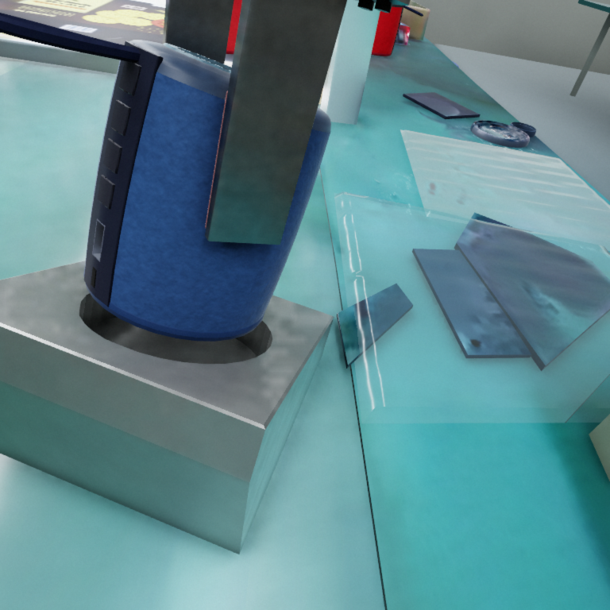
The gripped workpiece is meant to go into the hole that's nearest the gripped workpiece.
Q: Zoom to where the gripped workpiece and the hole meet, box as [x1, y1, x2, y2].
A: [20, 90, 340, 410]
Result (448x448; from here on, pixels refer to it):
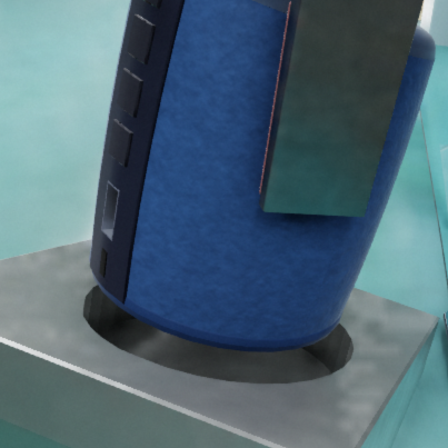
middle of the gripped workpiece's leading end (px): [222, 283]
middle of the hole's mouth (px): [226, 319]
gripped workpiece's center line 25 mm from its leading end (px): [242, 208]
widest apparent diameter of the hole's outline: 273 px
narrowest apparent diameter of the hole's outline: 103 px
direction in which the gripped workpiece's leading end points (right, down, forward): [-0.34, 0.85, 0.40]
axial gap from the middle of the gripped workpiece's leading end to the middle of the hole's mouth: 6.8 mm
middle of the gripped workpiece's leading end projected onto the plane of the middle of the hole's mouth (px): [218, 303]

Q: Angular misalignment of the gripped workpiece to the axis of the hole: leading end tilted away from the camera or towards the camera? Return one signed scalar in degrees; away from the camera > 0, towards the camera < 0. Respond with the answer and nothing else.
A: +7.6

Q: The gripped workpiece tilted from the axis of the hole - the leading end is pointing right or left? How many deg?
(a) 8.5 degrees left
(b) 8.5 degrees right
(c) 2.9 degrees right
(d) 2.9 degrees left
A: d

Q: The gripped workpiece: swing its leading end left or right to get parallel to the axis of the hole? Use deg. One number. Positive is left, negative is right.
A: -2.9

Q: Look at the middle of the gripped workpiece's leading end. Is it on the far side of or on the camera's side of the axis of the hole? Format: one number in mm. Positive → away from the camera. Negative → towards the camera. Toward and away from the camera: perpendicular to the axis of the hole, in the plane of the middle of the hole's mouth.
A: +10.8

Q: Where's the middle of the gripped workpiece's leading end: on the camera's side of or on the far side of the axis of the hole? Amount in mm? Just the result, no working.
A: 10.8 mm to the far side
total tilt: 8.1 degrees
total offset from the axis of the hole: 11.3 mm
